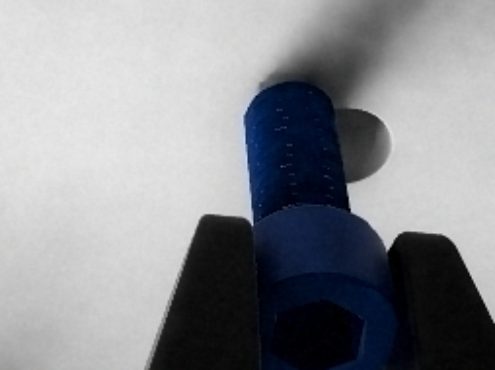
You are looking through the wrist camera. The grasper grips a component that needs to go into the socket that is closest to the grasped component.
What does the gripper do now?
Swing the component's back end 5 deg to the far side, pivoting on its leading end. Move the component 4 mm right and 5 mm to the far side. Then push it straight in.

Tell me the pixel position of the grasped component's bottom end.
(289, 114)

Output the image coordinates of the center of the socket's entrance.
(342, 147)

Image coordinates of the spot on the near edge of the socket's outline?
(338, 109)

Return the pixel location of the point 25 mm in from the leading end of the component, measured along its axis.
(313, 307)

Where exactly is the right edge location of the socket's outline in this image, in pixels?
(391, 141)

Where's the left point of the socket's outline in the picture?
(292, 152)

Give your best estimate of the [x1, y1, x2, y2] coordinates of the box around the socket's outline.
[292, 109, 391, 183]

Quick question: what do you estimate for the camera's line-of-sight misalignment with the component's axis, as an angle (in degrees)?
36 deg

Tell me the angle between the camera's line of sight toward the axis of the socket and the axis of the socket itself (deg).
42 deg

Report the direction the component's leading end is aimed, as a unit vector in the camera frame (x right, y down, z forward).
[-0.06, -0.46, 0.88]

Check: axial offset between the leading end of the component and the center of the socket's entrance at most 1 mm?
Yes

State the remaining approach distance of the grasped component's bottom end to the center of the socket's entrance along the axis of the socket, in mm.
1 mm

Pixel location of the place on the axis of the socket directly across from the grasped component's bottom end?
(342, 151)

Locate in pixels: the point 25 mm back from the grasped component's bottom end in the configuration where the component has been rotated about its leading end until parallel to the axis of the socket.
(309, 328)

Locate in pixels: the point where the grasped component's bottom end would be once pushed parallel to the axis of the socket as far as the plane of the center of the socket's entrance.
(288, 110)
